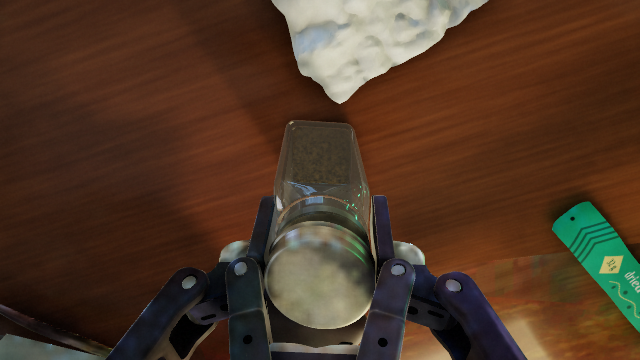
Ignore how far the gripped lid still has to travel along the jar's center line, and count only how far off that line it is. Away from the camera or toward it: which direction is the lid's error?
Away from the camera.
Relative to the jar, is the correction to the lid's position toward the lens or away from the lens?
Toward the lens
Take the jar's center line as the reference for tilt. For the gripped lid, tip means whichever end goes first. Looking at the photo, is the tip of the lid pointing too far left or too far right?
It's pointing too far right.
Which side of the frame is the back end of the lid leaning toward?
Left
